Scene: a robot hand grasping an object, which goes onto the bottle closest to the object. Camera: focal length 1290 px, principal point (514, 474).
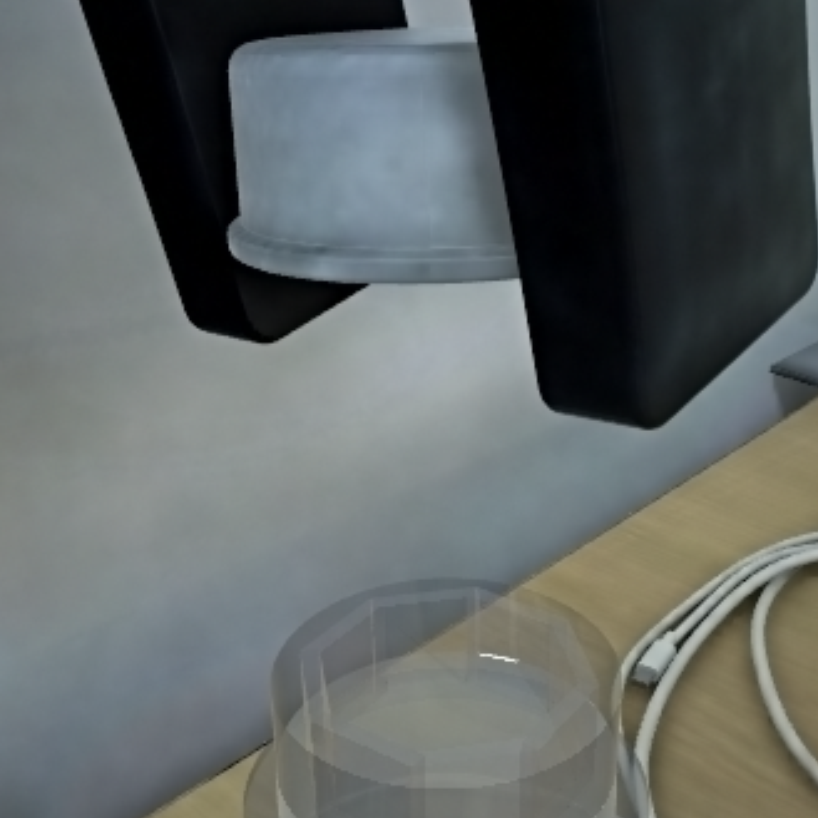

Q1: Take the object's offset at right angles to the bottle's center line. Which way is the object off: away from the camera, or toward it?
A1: away
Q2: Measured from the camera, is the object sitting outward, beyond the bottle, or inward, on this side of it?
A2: Outward
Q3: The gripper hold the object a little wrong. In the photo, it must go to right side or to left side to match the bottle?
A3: Left side
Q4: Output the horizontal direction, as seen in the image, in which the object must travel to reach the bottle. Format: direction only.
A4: left
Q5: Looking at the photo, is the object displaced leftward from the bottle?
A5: No
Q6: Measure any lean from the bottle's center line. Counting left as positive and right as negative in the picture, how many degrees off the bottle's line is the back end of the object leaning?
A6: 3.0°
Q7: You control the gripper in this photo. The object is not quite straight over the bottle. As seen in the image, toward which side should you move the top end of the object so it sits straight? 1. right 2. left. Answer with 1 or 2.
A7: 1
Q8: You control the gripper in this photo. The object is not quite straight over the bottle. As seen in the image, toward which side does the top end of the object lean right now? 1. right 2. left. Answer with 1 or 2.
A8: 2
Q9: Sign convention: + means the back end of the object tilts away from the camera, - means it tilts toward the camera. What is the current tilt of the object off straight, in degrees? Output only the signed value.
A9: +6.4
